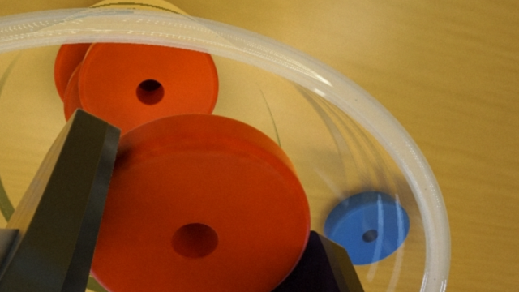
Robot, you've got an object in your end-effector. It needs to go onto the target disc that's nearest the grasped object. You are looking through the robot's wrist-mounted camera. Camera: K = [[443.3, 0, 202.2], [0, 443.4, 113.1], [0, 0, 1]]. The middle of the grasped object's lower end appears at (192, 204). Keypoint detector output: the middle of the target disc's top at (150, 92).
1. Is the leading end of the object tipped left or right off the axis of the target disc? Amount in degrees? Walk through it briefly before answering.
Leading end at (192, 204)
10 mm back along its center line: (195, 245)
If it were straight, that would be at (199, 244)
The difference has a component of 4.0 px left
At about 6.36 px/mm, that's 4.0 / 6.36 = 0.6 mm
Its back end leans asin(0.6 / 10) = 3° that way, so its leading end points right
Answer: 3 degrees right

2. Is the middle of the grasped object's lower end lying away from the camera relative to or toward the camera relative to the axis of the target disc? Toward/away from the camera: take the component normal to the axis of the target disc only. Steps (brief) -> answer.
Leading end at (192, 204), target disc at (150, 92)
Gap along the axis ≈ 47.4 mm
Pushed straight on, it lands at (175, 92)
Its miss has a component of 2.4 px away from the camera
Scale that way ≈ 3.36 px/mm
Offset = 2.4 / 3.36 = 0.7 mm
Answer: away

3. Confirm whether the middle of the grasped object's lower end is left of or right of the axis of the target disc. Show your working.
Leading end at (192, 204), target disc at (150, 92)
Gap along the axis ≈ 47.4 mm
Pushed straight on, it lands at (175, 92)
Its miss has a component of 24.9 px right
Scale that way ≈ 3.71 px/mm
Offset = 24.9 / 3.71 = 6.7 mm
Answer: right

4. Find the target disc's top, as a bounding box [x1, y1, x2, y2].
[78, 25, 218, 151]

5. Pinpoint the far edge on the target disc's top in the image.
(156, 151)

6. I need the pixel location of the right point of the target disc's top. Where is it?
(219, 86)

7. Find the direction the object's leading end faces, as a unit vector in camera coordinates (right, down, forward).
[-0.06, -0.47, 0.88]

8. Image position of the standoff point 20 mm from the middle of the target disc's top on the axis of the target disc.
(151, 128)
